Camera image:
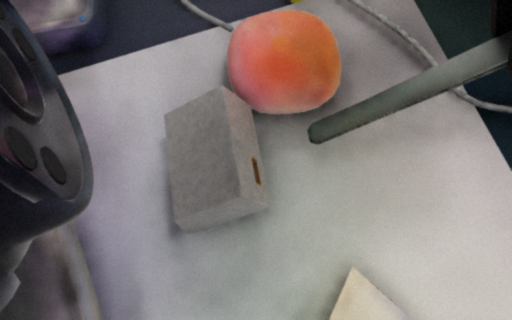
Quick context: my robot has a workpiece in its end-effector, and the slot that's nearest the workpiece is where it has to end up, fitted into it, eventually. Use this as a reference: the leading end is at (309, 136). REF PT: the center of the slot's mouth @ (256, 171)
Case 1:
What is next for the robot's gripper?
Turn the workpiece 7° counterclockwise, as seen from its rear end. Move the workpiece 5.1 mm down in the image and 1.4 mm toward the camera. Then slide it straight in.
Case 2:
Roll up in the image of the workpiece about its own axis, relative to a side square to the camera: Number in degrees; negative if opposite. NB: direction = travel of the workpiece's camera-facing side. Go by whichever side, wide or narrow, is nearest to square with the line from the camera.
35
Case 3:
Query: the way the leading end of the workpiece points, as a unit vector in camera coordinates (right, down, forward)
[-0.84, 0.37, 0.39]
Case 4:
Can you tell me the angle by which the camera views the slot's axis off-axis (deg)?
65°
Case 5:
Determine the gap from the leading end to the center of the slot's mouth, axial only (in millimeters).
27.7 mm
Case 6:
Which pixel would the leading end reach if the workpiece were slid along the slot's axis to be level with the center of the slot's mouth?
(253, 159)
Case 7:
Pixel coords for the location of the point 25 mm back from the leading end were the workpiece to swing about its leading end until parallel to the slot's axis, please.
(367, 112)
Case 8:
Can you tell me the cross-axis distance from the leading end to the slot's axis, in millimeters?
5.3 mm
